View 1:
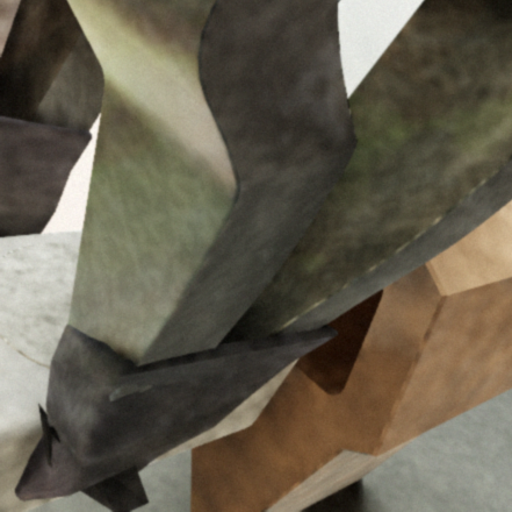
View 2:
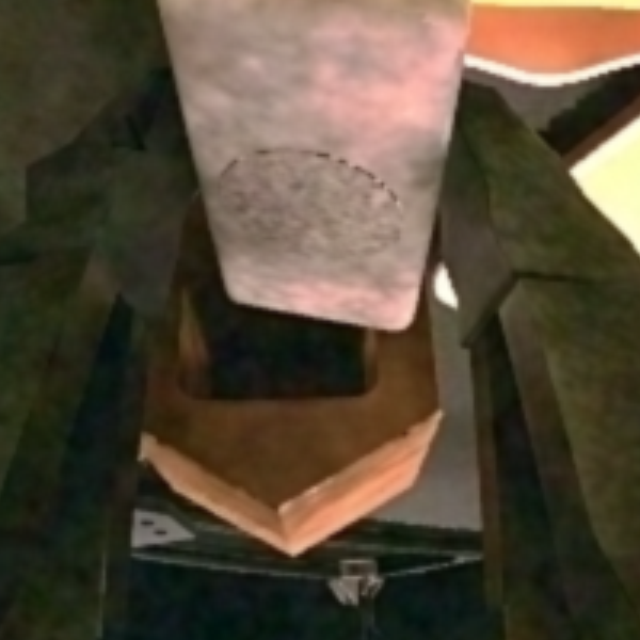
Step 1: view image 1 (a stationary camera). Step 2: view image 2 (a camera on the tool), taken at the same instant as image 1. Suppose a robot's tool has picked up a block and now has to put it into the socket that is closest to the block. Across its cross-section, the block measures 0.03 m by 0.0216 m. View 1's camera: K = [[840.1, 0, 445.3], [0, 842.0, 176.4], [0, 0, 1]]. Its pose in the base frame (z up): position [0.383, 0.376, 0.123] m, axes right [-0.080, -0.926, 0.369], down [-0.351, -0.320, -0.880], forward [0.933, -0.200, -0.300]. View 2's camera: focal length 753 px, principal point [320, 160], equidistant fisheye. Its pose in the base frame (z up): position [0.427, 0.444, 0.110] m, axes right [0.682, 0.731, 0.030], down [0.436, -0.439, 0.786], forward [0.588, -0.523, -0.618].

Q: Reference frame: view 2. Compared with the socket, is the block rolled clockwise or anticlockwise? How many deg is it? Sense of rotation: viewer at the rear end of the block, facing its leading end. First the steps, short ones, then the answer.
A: Across its leading end, its midline runs from [242, 250] to [416, 280]
Matched to the socket, that would run from [239, 268] to [417, 262]
So it's rolled about 13° clockwise
Answer: clockwise, 13°

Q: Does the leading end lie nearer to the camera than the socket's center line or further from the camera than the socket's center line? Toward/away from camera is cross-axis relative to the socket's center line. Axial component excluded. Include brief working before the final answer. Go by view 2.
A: View 2: leading end at [328, 265], socket at [277, 332]
View 1: leading end at [235, 318], socket at [295, 287]
Let g be the gap along the axis, d the offset away from view 2's camera, and s the offset to the right in view 2
s ≈ 9.0 mm
In view 2 it looks 9.6 mm out along the axis: 0.43 g + 0.9 d - 0.08 s = 9.6
In view 1 it looks 10.5 mm out along the axis: 0.71 g + 0.44 d + 0.55 s = 10.5
Solving: g = 1.0 mm, d = 11.0 mm
Answer: further

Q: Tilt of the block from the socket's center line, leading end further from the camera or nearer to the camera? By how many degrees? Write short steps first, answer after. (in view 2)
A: If it were straight, the block would be seen about 30° from end-on
It's seen about 30° from end-on
Its rear end leans 30 - 30 = 0°
Answer: 0°

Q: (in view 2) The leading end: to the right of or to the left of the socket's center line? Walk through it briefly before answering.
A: Leading end at [328, 265], socket at [277, 332]
Gap along the axis ≈ 1.0 mm
Pushed straight in, it lands at [328, 268]
Its miss has a component of 55.8 px to the right
Scale that way ≈ 6.23 px/mm
Offset = 55.8 / 6.23 = 9.0 mm
Answer: right

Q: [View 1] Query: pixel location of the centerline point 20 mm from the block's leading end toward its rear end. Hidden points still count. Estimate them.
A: [129, 343]

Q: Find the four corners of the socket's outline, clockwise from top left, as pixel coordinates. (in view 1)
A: [254, 177], [389, 278], [338, 403], [214, 293]

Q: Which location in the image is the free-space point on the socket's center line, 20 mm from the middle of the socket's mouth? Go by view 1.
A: [191, 309]

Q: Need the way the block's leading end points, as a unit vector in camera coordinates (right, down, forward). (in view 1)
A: [0.56, -0.04, 0.83]

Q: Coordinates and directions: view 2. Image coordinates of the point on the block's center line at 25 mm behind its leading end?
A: [327, 174]

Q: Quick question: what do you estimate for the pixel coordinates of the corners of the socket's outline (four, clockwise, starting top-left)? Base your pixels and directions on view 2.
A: [184, 273], [370, 268], [380, 396], [176, 400]

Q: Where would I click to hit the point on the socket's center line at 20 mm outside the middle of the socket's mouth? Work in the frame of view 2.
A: [267, 270]

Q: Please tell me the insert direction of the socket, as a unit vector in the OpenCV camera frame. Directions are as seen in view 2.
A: [0.01, 0.62, 0.79]

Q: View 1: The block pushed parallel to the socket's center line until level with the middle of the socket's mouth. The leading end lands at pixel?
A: [239, 317]
